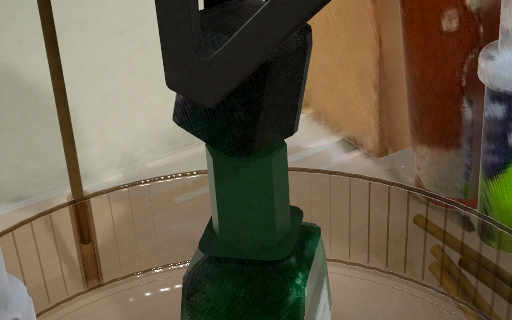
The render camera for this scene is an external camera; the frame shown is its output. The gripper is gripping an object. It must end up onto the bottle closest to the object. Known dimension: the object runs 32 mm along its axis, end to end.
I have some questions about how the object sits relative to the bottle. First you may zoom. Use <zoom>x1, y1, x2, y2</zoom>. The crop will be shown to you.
<zoom>120, 10, 320, 210</zoom>
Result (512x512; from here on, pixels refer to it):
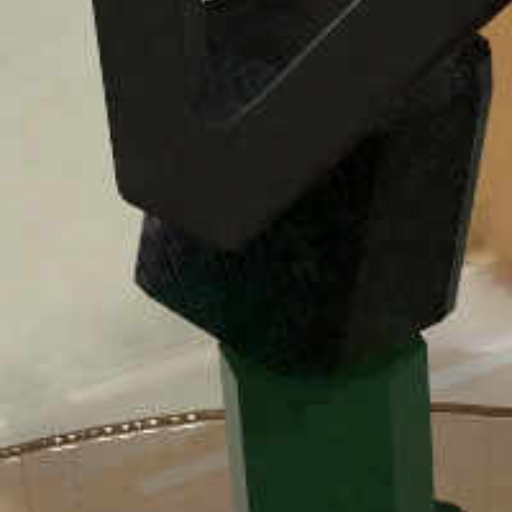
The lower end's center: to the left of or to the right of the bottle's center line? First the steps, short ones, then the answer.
Lower end at (295, 288), bottle at (321, 343)
Gap along the axis ≈ 6.5 mm
Pushed straight on, it lands at (299, 339)
Its miss has a component of 22.0 px to the left
Scale that way ≈ 8.78 px/mm
Offset = 22.0 / 8.78 = 2.5 mm
Answer: left
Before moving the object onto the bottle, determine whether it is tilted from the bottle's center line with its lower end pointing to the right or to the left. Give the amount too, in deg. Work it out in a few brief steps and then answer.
Lower end at (295, 288)
10 mm back along its center line: (308, 212)
If it were straight, that would be at (289, 209)
The difference has a component of 18.8 px to the right
At about 9.03 px/mm, that's 18.8 / 9.03 = 2.1 mm
Its upper end leans asin(2.1 / 10) = 12° that way, so its lower end points to the left
Answer: left, 12°
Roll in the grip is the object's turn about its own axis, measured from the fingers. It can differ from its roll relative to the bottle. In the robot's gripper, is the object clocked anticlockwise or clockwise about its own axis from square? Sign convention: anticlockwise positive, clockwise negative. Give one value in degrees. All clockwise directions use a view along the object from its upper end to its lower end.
-23
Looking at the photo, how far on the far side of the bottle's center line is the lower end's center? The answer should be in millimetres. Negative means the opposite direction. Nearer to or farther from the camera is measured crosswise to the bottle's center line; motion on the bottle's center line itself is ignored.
1.4
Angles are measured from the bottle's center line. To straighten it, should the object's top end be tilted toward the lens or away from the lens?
Away from the lens, 4 degrees.
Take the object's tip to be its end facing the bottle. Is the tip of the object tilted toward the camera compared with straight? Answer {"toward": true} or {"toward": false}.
{"toward": false}
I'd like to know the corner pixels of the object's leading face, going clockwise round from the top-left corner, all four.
(110, 272), (291, 197), (475, 304), (300, 391)
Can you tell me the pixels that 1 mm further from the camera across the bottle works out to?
4.3
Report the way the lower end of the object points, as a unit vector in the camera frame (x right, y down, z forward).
[-0.15, 0.83, 0.54]
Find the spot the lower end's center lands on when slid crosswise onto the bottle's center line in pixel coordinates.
(318, 292)
